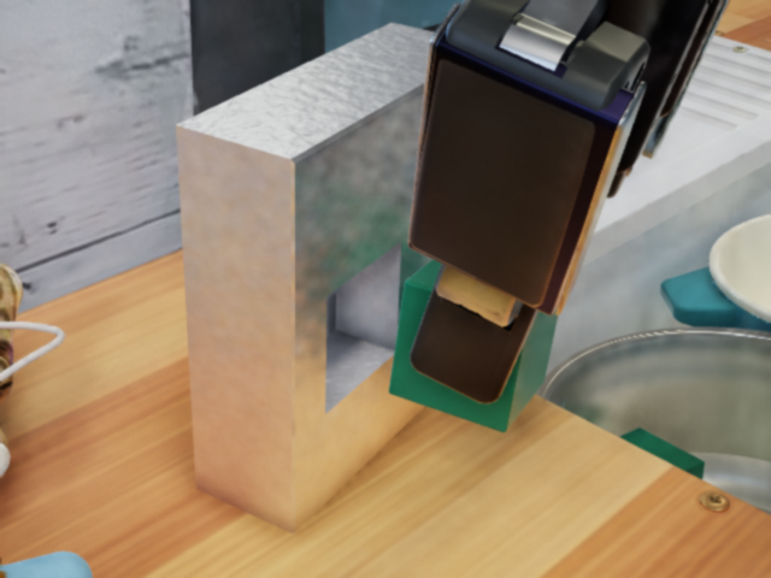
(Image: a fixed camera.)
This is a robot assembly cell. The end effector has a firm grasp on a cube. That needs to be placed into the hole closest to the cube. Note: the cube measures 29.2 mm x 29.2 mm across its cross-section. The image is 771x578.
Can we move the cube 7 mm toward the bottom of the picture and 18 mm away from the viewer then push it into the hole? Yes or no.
No. That move goes the wrong way. Swing the cube's tail end 6.3° toward the viewer, pivoting on its leading end. Roll it 7.2° anticlockwise, as seen from its tail end. Move the cube 7 mm toward the bottom of the picture and 18 mm toward the viewer. Then guide it straight in.

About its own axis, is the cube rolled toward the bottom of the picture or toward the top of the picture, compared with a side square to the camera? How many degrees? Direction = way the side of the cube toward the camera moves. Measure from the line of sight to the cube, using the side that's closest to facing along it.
down, 27.0°
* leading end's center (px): (420, 315)
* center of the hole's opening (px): (363, 326)
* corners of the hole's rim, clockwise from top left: (326, 296), (401, 241), (396, 352), (325, 414)
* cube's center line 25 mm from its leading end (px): (519, 347)
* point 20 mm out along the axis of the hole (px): (441, 354)
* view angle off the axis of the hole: 63.8°
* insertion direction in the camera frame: [-0.85, -0.29, 0.44]
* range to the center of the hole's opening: 26.9 cm
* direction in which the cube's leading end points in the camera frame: [-0.90, -0.28, 0.33]
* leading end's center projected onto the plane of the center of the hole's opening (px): (404, 310)
